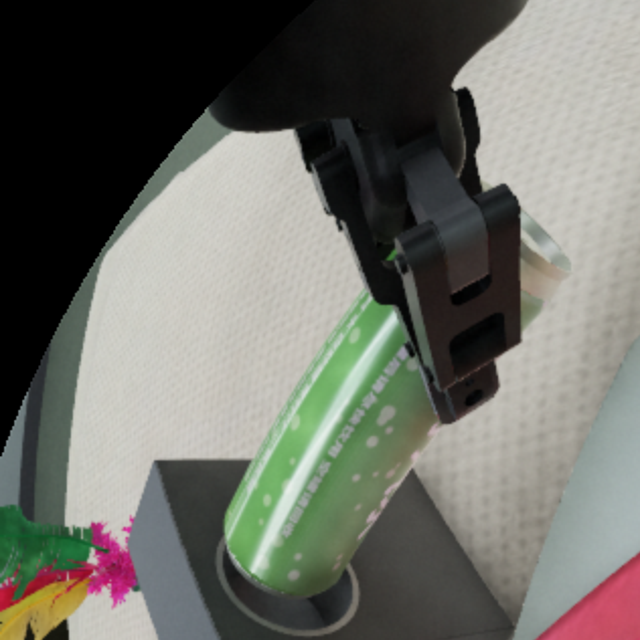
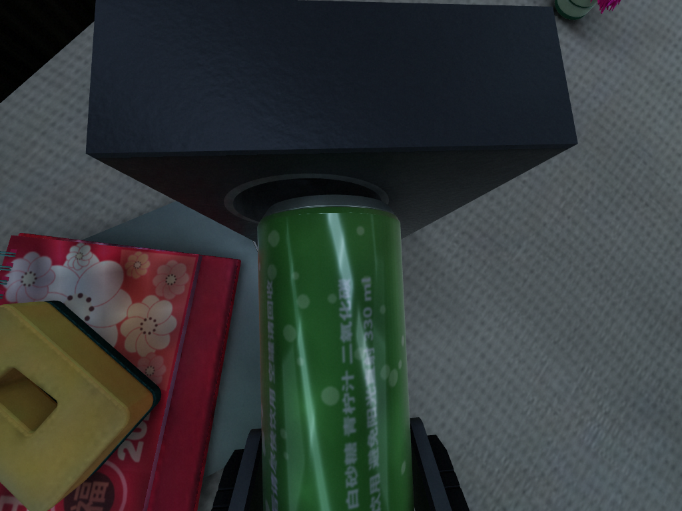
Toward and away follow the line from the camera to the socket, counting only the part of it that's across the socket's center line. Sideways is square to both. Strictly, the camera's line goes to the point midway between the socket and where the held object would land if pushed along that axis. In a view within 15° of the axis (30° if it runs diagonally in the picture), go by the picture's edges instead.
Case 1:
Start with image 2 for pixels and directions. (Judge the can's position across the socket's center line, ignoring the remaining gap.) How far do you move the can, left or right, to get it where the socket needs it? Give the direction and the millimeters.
7.8 mm left
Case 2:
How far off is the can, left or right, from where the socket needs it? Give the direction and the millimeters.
7.8 mm right
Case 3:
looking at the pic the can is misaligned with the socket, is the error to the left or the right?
to the right
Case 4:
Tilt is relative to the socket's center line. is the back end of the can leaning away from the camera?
yes
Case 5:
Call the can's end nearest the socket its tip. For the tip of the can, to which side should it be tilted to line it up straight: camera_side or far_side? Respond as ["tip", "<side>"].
["tip", "far_side"]
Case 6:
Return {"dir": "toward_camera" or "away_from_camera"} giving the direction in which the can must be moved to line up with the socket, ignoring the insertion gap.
{"dir": "away_from_camera"}
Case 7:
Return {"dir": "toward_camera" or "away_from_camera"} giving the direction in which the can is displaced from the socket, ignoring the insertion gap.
{"dir": "toward_camera"}
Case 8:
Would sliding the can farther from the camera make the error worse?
No
